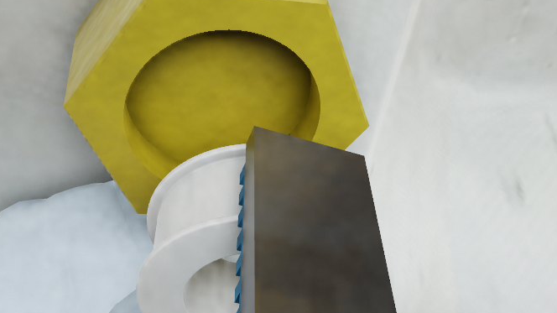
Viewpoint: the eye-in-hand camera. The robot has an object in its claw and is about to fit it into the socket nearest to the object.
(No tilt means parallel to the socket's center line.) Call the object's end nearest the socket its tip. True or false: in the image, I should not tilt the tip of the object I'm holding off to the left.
False
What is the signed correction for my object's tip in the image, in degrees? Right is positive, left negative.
-8°
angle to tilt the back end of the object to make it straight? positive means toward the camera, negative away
+4°
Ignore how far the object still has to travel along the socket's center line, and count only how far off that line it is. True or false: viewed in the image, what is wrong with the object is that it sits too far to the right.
True
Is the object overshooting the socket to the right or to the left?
right
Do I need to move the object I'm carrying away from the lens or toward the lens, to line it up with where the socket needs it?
I need to move it toward the lens.
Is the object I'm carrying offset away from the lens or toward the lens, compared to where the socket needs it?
It's offset away from the lens.
